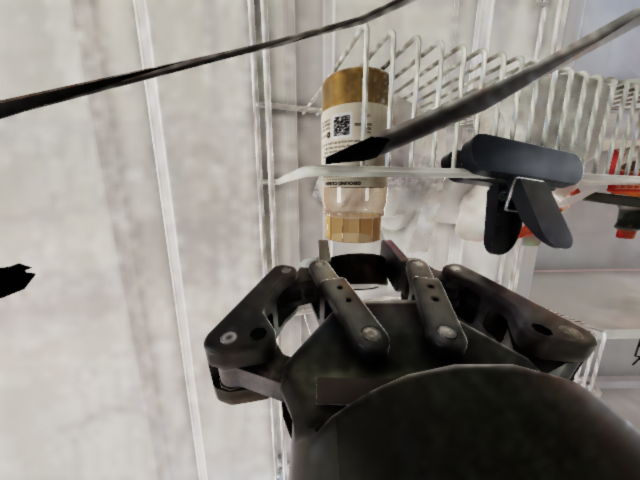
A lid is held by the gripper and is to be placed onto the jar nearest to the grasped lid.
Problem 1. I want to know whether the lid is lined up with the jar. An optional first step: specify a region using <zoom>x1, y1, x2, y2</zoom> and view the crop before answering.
<zoom>310, 200, 420, 310</zoom>
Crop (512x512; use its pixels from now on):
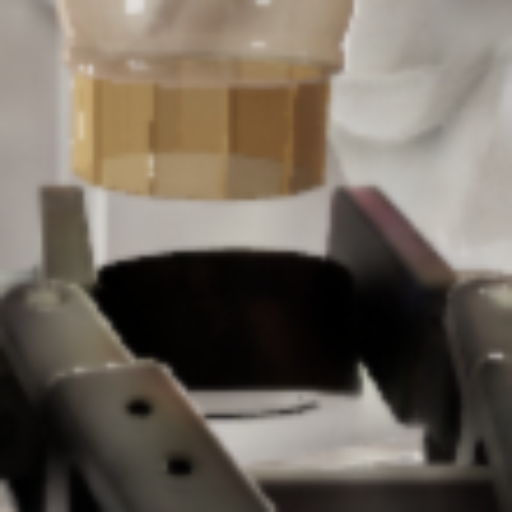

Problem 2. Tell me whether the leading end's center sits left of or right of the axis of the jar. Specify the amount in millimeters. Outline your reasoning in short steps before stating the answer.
Leading end at [210, 284], jar at [198, 173]
Gap along the axis ≈ 18.7 mm
Pushed straight on, it lands at [214, 170]
Its miss has a component of 15.8 px right
Scale that way ≈ 6.49 px/mm
Offset = 15.8 / 6.49 = 2.4 mm
Final answer: right, 2.4 mm

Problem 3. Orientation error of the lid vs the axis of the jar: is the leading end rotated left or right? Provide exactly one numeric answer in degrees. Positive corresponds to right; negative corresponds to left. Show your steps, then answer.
Leading end at [210, 284]
10 mm back along its center line: [213, 346]
If it were straight, that would be at [208, 342]
The difference has a component of 5.3 px right
At about 6.32 px/mm, that's 5.3 / 6.32 = 0.8 mm
Its back end leans asin(0.8 / 10) = 5° that way, so its leading end points left
Final answer: -5

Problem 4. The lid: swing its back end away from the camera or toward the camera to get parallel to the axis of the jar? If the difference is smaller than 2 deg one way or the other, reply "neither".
away
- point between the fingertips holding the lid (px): [202, 236]
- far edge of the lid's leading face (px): [214, 311]
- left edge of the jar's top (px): [74, 169]
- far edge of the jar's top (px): [199, 151]
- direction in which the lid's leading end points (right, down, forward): [0.00, -0.95, 0.32]
